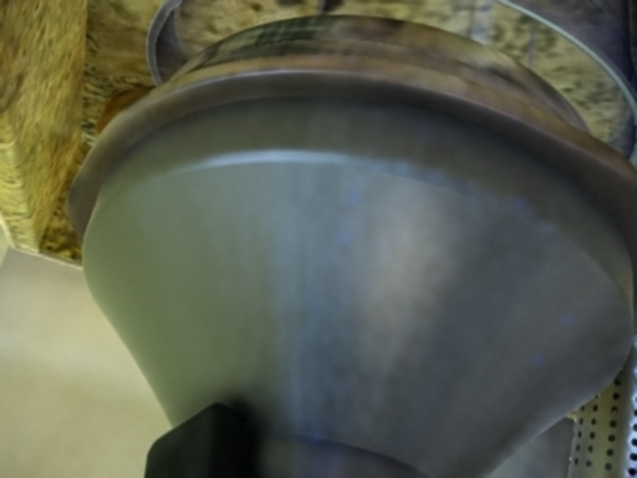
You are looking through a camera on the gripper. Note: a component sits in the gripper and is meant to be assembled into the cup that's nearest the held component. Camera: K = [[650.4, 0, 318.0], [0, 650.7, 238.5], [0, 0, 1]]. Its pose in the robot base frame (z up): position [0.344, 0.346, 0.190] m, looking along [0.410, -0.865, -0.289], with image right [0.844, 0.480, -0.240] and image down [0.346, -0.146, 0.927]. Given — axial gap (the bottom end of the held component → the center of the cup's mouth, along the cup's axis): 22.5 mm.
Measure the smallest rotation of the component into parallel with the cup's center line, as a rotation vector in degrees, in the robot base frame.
[17, 6, 0]
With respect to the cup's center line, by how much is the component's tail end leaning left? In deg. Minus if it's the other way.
-3
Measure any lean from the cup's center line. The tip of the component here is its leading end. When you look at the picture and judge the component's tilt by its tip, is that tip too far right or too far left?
The tip is too far left.
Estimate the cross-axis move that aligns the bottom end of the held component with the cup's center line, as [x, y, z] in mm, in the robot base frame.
[-0.2, -0.4, 0.0]
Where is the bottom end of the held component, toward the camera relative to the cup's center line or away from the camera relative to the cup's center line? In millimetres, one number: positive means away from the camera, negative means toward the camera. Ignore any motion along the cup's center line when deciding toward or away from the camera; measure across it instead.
0
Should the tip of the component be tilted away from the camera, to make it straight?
No
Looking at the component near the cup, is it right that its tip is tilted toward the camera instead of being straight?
No
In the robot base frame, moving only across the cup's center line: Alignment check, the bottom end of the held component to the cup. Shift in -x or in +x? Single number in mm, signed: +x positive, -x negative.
0
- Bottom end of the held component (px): [364, 203]
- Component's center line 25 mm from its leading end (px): [351, 279]
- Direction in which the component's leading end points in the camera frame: [0.18, -0.80, 0.57]
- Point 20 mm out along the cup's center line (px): [365, 195]
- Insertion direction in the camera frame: [0.24, -0.93, 0.29]
